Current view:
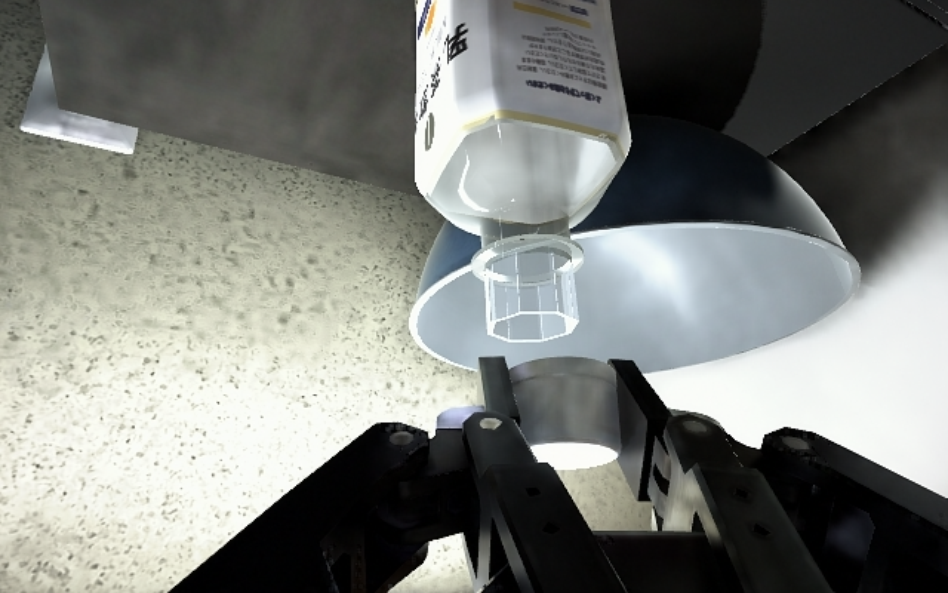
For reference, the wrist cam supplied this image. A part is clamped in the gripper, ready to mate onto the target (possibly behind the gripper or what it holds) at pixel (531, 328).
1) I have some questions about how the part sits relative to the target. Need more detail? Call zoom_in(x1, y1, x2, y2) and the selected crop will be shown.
zoom_in(440, 300, 660, 520)
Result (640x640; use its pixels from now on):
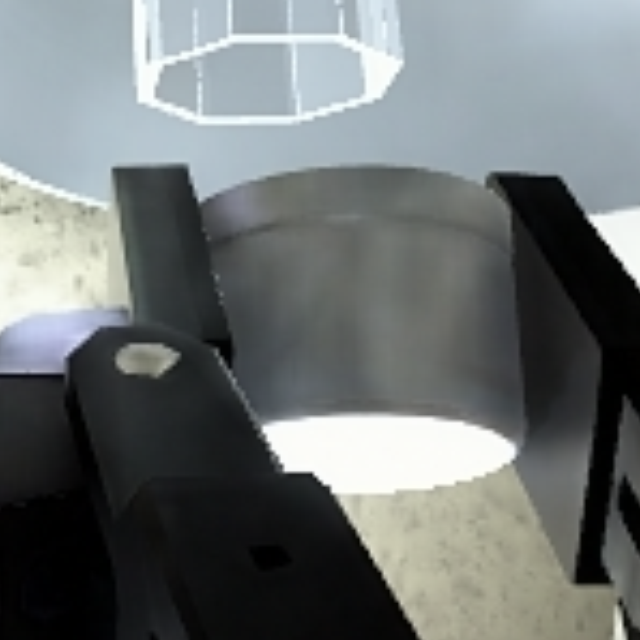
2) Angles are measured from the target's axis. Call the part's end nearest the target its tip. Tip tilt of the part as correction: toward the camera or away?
As correction, the tip should be tilted 7° toward the camera.
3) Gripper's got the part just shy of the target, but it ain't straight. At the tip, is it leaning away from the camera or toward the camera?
Away
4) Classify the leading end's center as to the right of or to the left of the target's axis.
right
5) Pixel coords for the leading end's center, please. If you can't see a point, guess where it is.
[341, 229]
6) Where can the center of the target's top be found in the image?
[266, 82]
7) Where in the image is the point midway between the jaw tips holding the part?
[326, 260]
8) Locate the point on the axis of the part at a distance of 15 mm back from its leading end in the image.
[352, 384]
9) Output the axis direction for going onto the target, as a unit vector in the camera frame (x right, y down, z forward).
[-0.03, -0.92, 0.38]
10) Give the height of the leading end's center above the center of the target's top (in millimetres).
15
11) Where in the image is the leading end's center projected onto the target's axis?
[277, 227]
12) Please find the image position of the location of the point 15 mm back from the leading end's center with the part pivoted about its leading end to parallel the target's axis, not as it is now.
[355, 388]
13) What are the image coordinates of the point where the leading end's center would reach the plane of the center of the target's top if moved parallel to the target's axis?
[328, 84]
